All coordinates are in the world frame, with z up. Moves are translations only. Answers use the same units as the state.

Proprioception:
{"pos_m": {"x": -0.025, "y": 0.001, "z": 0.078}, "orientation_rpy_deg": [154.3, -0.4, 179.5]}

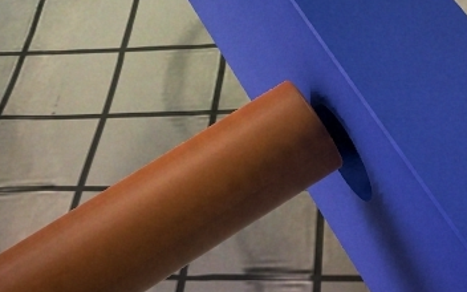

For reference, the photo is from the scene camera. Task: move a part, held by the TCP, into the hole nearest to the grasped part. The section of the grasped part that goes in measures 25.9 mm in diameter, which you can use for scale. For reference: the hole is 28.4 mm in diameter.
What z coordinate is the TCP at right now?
0.078 m

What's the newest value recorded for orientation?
[154.3, -0.4, 179.5]
